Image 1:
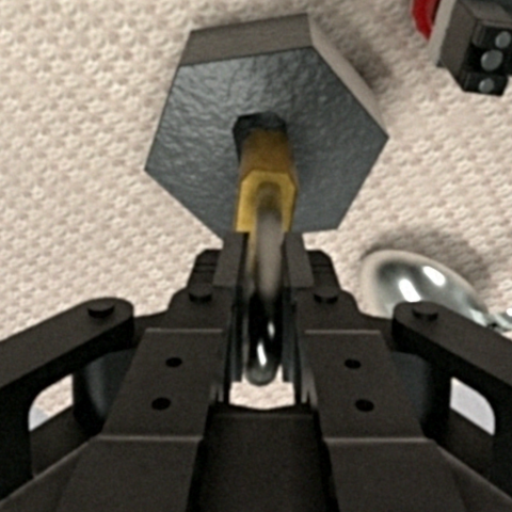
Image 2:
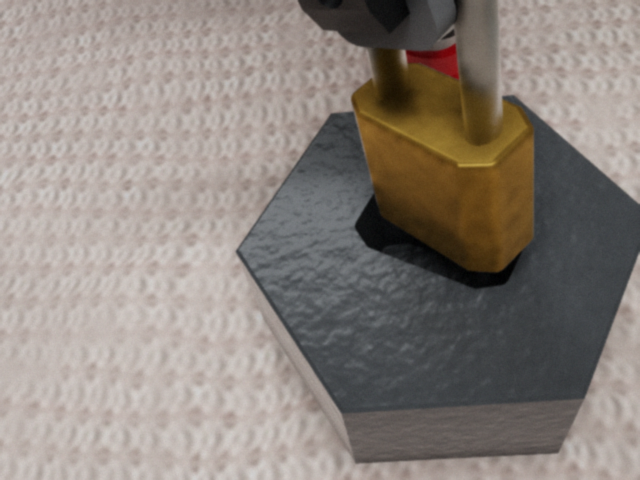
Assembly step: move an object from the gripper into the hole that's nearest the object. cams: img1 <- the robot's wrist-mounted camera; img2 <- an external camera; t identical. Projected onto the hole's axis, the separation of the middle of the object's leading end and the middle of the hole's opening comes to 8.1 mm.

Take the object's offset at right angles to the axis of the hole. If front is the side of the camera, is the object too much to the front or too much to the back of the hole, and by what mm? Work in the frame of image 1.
Too much to the back, 3 mm.
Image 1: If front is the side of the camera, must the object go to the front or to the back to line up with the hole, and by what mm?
To the front, 3 mm.
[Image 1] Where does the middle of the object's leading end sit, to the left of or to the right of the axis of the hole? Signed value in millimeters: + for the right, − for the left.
0
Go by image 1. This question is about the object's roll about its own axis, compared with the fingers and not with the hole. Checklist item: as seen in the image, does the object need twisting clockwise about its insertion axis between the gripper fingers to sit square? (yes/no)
No
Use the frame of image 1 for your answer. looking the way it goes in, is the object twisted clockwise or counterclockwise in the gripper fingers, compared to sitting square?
clockwise
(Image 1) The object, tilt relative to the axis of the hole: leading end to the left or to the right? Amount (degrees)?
1 degree left
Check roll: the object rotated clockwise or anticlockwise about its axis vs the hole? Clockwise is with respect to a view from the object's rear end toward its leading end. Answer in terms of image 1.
Clockwise
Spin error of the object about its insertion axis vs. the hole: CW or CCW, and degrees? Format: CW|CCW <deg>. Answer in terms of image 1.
CW 17
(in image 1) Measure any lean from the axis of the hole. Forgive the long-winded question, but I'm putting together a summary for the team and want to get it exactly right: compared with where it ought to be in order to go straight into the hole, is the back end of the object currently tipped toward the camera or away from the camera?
Toward
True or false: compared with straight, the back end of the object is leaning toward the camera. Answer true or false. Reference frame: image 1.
true
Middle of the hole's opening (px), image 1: (264, 155)
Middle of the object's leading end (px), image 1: (264, 174)
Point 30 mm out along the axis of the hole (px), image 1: (262, 204)
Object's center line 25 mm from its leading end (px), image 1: (264, 209)
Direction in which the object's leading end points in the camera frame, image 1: [-0.01, -0.35, 0.94]
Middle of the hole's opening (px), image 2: (438, 232)
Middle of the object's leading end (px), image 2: (450, 218)
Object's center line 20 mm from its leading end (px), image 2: (442, 153)
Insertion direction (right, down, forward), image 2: [0.13, 0.55, 0.83]
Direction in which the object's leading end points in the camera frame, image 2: [0.22, 0.62, 0.75]
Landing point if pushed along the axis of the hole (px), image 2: (450, 238)
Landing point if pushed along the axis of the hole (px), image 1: (264, 161)
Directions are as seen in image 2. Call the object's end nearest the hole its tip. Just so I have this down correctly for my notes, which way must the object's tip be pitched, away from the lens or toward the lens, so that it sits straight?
Away
